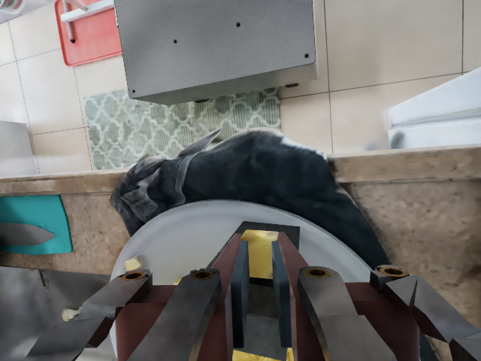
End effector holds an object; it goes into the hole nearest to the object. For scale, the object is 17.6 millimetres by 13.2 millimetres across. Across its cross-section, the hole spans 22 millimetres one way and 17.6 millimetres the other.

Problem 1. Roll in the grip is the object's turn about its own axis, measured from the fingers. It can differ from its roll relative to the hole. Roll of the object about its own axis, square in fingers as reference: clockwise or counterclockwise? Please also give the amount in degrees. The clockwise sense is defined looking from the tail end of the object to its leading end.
10° clockwise

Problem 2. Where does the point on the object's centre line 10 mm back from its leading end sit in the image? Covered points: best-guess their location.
(260, 252)

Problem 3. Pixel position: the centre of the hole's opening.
(260, 276)

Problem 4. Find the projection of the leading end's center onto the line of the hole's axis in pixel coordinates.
(260, 261)

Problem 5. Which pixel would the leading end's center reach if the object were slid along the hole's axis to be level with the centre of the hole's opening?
(259, 287)

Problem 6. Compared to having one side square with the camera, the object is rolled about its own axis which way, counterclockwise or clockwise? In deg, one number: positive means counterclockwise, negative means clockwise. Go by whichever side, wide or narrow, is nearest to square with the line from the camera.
-9

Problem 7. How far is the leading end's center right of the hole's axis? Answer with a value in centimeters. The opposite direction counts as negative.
-0.01

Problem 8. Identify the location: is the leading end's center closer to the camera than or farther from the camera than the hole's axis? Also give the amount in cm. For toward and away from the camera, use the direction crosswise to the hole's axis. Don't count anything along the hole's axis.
1.09 cm closer

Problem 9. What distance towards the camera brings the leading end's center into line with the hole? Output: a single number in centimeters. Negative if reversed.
-1.09

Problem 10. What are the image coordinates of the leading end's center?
(260, 271)

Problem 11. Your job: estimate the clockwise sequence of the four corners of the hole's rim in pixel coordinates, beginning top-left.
(244, 265), (282, 271), (278, 288), (236, 281)
